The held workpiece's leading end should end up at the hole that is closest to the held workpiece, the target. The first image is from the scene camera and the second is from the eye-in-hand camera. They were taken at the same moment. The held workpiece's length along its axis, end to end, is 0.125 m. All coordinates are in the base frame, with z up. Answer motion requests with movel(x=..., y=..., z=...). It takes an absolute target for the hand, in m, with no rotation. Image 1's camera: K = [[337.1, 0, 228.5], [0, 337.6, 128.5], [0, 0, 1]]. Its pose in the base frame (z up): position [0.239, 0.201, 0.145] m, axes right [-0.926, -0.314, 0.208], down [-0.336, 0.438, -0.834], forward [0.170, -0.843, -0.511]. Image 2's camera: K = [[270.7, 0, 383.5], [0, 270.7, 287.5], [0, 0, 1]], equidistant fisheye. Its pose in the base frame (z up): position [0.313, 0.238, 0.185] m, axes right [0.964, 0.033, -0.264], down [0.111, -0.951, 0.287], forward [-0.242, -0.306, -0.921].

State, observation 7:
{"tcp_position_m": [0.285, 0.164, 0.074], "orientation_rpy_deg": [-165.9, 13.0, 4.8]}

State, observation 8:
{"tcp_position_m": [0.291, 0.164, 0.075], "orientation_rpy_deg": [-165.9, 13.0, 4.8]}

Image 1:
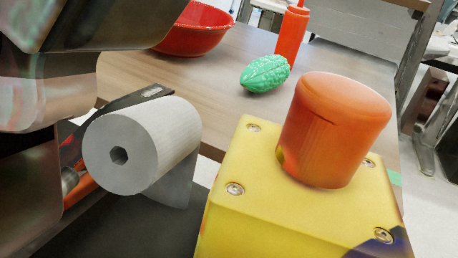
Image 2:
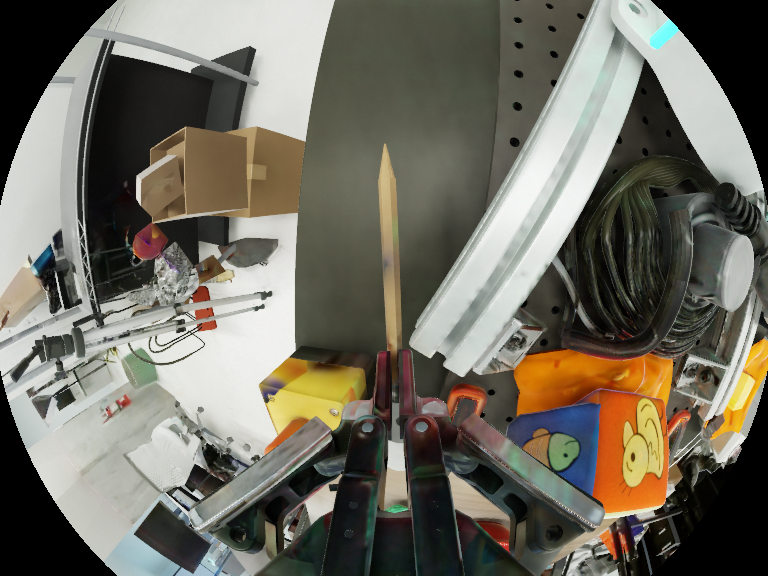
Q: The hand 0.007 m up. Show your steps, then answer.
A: Now at [0.291, 0.164, 0.075]
Move by [0.000, 0.000, 0.007]
x: 0.291 + 0.000 = 0.291
y: 0.164 + 0.000 = 0.164
z: 0.075 + 0.007 = 0.082
Answer: movel(x=0.291, y=0.164, z=0.082)

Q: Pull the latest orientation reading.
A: [-165.9, 13.0, 4.8]

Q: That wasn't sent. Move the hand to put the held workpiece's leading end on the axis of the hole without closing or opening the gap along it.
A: movel(x=0.293, y=0.165, z=0.071)
